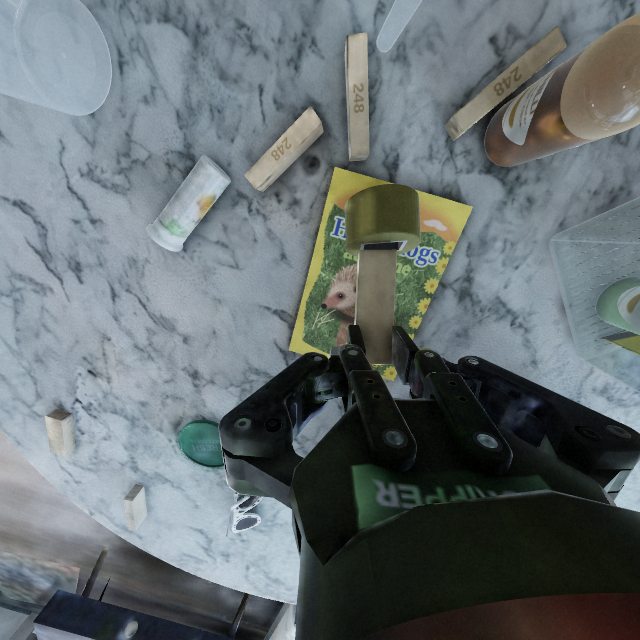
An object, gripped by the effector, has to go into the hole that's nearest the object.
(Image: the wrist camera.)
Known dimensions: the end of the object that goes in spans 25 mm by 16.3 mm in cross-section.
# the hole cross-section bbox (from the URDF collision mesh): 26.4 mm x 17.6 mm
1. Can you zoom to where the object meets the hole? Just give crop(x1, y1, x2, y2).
crop(270, 180, 480, 390)
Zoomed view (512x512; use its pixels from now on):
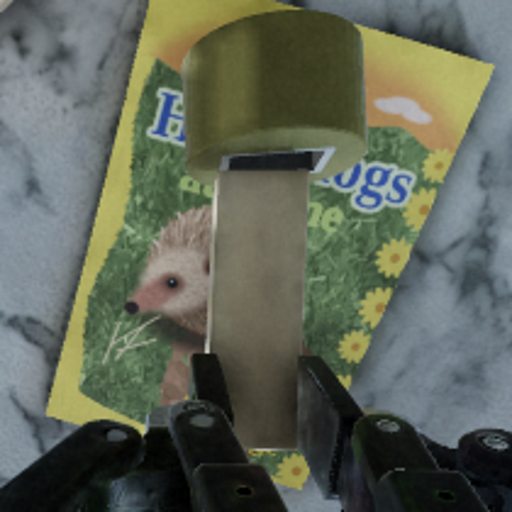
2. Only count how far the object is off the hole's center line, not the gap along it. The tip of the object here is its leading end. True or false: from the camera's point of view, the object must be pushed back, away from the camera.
True
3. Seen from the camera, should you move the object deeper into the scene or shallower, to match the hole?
Deeper
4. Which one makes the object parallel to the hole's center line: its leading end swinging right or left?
left
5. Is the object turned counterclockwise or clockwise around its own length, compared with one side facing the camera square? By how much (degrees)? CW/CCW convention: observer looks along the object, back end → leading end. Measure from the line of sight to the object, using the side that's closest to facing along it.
9 degrees clockwise
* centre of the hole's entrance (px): [273, 163]
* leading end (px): [259, 178]
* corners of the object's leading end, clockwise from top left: [218, 168], [310, 168], [297, 187], [213, 186]
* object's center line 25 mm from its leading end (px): [258, 265]
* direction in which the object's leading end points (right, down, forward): [0.03, -1.00, 0.05]
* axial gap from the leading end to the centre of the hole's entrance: 6.0 mm
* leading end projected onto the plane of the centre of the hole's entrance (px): [258, 157]
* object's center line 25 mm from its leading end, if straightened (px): [263, 264]
